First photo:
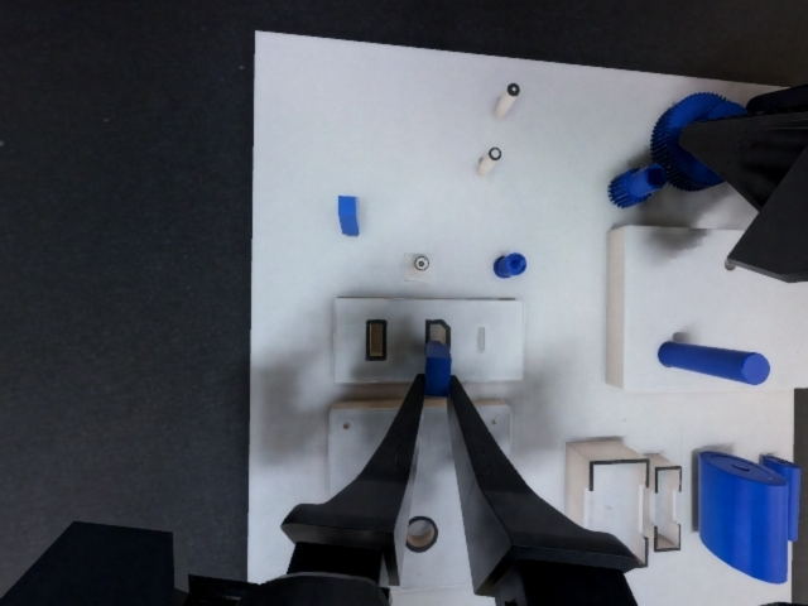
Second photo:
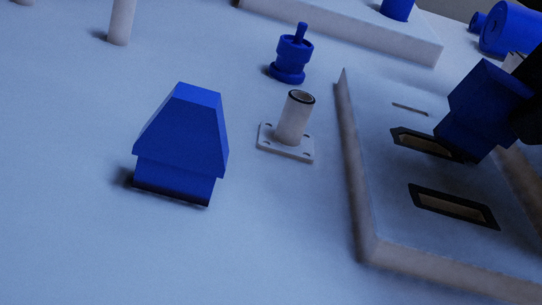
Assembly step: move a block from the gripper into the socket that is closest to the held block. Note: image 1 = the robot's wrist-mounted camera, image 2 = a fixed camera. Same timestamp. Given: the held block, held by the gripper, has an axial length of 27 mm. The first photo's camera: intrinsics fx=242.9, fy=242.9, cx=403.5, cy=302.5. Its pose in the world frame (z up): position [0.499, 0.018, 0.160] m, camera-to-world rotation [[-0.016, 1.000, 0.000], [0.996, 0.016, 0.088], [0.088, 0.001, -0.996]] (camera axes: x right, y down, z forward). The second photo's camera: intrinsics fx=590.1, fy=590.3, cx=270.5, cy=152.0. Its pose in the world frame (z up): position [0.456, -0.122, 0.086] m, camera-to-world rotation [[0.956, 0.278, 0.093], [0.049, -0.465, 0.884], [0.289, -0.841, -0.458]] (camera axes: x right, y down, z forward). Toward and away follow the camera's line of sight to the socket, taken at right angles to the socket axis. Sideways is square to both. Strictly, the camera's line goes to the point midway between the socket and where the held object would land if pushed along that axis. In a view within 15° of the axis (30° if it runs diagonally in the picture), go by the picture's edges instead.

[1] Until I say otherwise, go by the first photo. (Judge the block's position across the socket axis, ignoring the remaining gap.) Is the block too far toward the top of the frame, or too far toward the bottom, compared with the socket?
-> Too far toward the bottom
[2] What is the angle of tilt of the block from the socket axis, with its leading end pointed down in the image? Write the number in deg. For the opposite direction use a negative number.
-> -13
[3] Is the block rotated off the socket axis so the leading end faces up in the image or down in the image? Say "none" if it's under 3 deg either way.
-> Up
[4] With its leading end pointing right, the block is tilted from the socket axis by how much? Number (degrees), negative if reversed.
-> +9
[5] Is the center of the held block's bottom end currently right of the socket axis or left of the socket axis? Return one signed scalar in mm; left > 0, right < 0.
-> +2.4
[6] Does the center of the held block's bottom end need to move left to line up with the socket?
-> No
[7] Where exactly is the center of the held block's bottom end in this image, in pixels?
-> (435, 353)
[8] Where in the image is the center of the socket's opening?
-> (437, 339)
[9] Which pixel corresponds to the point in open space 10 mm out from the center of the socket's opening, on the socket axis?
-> (441, 341)
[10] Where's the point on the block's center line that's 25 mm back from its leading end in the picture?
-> (437, 375)
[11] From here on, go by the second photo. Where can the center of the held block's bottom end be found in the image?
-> (454, 145)
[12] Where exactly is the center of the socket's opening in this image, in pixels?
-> (425, 143)
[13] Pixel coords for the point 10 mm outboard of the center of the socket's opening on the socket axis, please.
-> (438, 116)
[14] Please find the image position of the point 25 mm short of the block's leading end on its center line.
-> (510, 88)
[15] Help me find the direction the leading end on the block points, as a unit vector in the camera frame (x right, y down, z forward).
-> [-0.49, 0.67, 0.56]
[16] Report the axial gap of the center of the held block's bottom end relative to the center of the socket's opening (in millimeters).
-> 3.0 mm
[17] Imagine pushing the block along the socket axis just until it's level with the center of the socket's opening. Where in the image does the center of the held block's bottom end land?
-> (450, 153)
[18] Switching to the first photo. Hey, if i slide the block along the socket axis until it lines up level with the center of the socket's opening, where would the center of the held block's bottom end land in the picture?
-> (434, 352)
